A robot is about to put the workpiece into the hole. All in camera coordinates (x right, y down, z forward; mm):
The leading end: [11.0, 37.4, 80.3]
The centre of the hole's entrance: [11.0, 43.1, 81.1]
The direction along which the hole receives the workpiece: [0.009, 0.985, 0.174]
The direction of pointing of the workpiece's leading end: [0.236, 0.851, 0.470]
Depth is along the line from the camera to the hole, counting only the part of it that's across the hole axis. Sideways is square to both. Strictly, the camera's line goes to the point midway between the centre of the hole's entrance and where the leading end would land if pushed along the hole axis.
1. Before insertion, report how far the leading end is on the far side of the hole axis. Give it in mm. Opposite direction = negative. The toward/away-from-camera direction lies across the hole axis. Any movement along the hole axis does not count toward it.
0.2
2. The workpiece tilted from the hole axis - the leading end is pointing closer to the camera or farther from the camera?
farther
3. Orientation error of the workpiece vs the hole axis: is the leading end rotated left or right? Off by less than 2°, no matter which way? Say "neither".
right
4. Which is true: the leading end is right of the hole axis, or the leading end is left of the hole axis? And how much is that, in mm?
0.1 mm right
